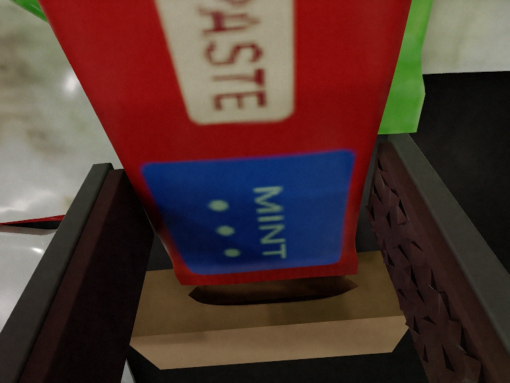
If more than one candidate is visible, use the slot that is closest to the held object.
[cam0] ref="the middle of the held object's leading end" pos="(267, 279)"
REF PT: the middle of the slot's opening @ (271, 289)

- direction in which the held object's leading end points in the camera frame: [0.11, 0.63, 0.77]
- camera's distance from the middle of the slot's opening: 11.3 cm
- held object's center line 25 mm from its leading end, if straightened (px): (259, 230)
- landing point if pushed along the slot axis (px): (270, 296)
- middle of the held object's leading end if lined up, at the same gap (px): (269, 272)
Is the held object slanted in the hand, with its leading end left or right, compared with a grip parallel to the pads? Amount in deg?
1° right
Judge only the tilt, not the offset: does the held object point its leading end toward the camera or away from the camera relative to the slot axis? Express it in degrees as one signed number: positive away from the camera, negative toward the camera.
-1
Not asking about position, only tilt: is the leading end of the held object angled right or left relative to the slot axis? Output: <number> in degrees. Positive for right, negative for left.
0
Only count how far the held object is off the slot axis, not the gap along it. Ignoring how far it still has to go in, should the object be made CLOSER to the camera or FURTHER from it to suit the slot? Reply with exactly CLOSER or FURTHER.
FURTHER
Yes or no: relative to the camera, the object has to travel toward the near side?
No
